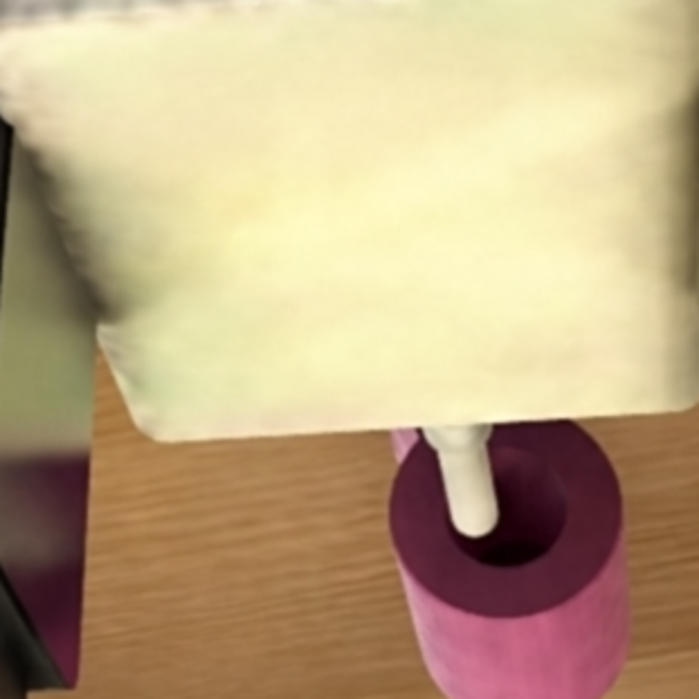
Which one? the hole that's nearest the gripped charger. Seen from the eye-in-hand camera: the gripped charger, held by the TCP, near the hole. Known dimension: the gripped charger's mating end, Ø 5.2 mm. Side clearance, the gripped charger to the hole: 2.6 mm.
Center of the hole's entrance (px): (504, 506)
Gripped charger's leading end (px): (474, 514)
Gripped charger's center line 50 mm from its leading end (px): (416, 197)
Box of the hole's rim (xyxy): [442, 448, 567, 566]
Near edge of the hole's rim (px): (515, 566)
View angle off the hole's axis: 24 deg
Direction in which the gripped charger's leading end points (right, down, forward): [0.13, 0.61, 0.79]
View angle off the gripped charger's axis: 23 deg
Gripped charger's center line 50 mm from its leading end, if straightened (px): (412, 194)
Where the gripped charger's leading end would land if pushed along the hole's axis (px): (479, 538)
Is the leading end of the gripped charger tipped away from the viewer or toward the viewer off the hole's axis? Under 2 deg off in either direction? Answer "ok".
ok
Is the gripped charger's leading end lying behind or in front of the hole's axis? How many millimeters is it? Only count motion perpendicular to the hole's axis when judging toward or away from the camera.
In front, 2.3 mm
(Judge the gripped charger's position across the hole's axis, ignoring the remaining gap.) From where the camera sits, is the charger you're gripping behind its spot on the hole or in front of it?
In front
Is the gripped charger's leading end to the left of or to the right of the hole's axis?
Left
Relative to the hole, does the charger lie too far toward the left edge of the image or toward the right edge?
It lies too far toward the left edge.
